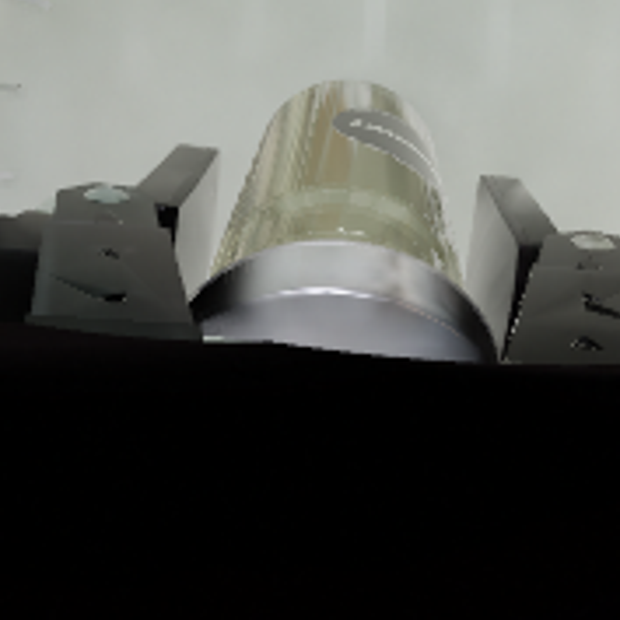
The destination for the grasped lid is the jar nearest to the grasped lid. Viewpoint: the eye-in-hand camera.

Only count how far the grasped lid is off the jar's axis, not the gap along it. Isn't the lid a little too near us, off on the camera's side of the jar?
Yes
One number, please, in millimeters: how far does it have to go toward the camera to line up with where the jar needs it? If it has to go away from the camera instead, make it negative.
-4.5 mm
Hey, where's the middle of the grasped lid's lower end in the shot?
x=330, y=385
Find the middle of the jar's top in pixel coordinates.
x=332, y=343
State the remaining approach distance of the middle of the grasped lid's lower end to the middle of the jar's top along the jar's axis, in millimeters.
19.1 mm
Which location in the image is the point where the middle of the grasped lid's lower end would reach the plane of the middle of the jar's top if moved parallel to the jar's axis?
x=336, y=318
